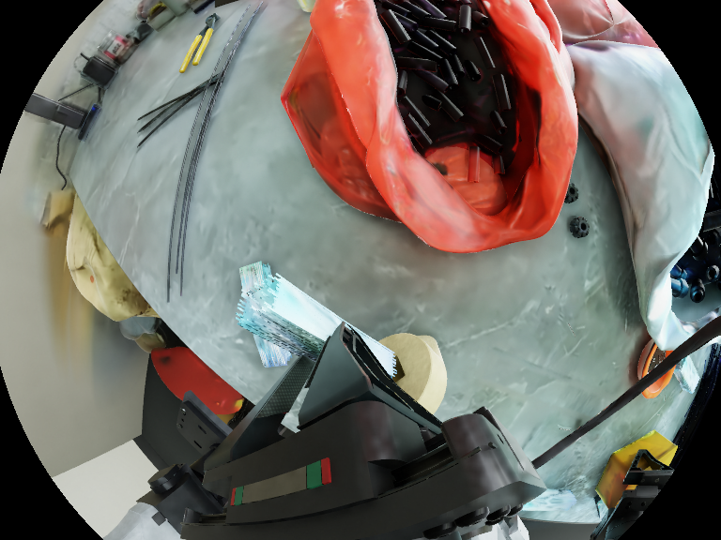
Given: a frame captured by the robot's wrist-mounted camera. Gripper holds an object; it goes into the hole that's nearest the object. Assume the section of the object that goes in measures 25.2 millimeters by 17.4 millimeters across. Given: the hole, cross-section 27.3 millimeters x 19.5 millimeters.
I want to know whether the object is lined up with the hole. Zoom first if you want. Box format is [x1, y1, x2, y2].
[240, 240, 430, 430]
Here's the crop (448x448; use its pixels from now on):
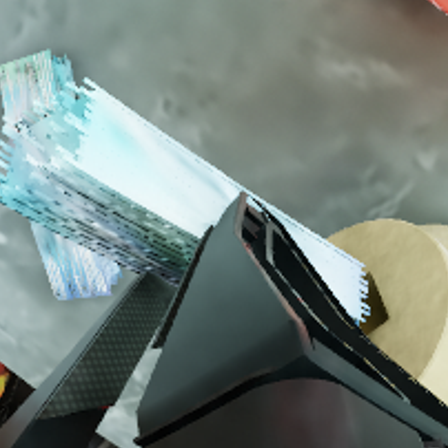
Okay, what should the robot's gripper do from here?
Swing the object's back end 6° toward the top of the picture and 13° away from the viewer, pivoting on its leading end. Roll it 23° anticlockwise, as seen from its back end. Shift the object 1.8 mm toward the bottom of the picture and 4.4 mm toward the viewer. Then push it straight in.
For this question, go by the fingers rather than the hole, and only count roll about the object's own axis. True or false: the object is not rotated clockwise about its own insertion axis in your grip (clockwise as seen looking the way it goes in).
False
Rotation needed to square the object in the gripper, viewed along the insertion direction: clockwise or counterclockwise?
Counterclockwise
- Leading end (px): (328, 304)
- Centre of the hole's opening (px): (340, 321)
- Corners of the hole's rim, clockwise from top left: (296, 323), (369, 270), (391, 318), (309, 373)
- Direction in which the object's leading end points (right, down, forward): [0.57, 0.54, 0.62]
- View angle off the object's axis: 35°
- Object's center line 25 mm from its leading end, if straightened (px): (269, 260)
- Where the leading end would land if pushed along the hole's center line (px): (336, 310)
